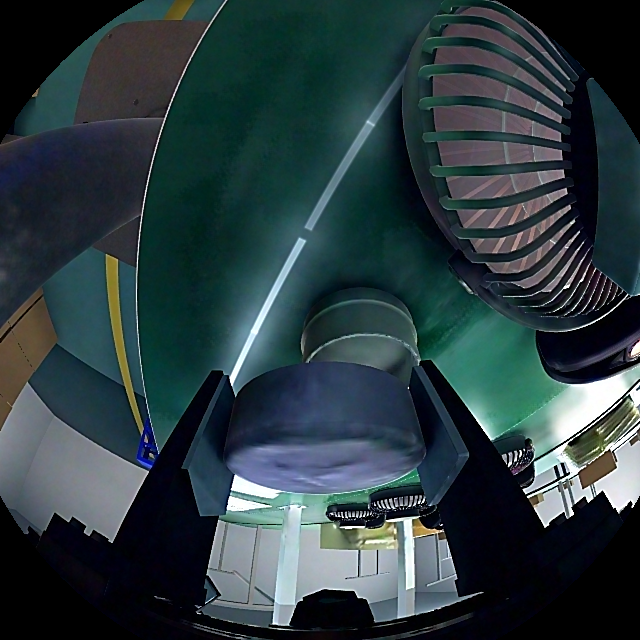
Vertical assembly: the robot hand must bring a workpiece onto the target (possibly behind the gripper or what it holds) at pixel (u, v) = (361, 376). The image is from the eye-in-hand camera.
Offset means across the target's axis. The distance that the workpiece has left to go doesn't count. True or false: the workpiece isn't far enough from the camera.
True
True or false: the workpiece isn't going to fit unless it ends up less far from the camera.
False
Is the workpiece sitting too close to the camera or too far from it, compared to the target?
Too close
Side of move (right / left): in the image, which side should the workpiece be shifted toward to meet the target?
Right
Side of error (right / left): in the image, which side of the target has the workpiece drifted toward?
Left
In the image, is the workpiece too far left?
Yes
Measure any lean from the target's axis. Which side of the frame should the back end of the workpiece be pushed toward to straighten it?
Left
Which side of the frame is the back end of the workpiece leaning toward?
Right
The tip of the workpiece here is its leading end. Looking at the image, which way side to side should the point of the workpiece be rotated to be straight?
Right
